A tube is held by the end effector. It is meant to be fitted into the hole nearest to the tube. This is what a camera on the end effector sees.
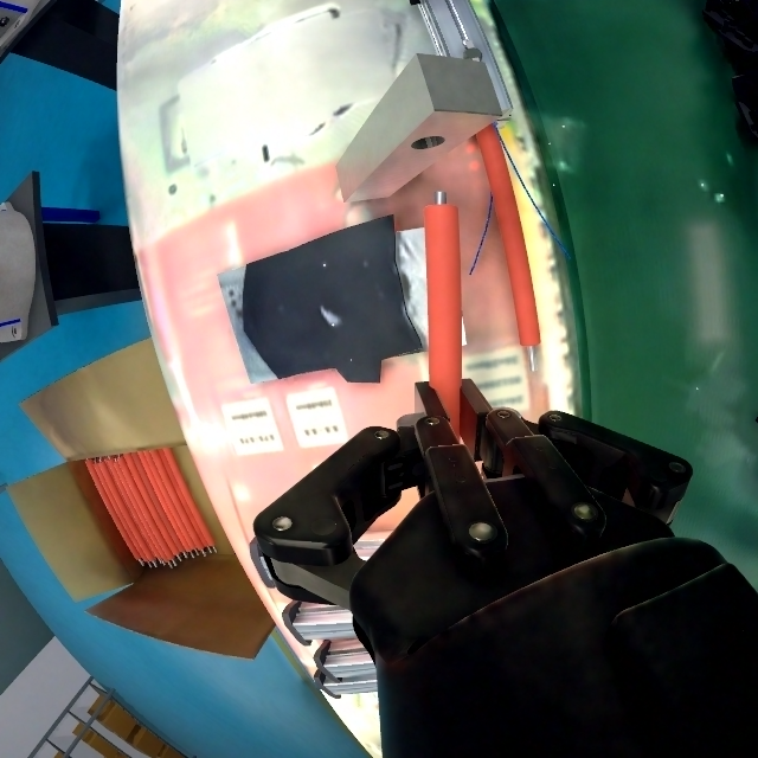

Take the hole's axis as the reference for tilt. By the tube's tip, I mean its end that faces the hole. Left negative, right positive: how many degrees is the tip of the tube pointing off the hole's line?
10°
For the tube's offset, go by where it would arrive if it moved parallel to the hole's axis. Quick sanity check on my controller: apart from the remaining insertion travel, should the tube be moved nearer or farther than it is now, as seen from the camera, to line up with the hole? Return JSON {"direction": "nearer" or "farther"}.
{"direction": "farther"}
